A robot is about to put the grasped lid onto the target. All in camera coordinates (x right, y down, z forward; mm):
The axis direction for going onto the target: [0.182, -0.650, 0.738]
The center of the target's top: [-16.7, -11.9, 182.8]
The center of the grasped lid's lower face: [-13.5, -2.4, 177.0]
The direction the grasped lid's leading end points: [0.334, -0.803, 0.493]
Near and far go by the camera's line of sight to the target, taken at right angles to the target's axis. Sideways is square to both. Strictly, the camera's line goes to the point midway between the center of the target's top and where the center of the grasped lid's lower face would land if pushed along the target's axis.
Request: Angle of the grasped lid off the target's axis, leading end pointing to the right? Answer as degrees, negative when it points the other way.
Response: 4
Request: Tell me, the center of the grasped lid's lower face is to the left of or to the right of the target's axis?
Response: Right
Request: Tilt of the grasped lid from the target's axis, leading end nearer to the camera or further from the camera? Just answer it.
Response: Nearer
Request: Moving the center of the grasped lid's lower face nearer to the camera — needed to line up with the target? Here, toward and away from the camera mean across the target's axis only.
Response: Yes
